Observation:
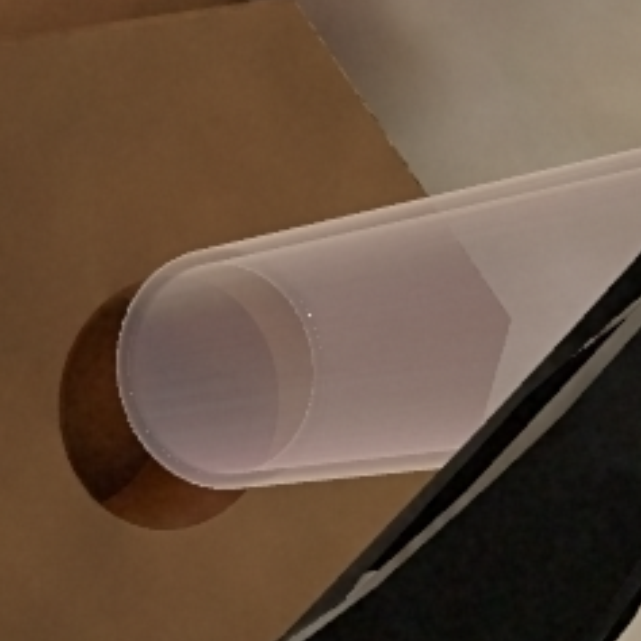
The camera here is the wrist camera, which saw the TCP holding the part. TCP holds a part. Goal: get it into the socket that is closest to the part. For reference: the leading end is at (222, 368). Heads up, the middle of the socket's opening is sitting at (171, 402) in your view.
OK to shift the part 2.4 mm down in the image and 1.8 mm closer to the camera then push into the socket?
No. Tilt the part's tail end 7° down in the image, pivoting on its leading end. Then make that move, and guide it straight in.
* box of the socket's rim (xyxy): [58, 275, 279, 530]
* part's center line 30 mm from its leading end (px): (500, 322)
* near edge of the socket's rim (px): (58, 395)
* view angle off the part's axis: 30°
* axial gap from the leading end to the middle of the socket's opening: 2.9 mm
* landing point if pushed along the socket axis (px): (199, 367)
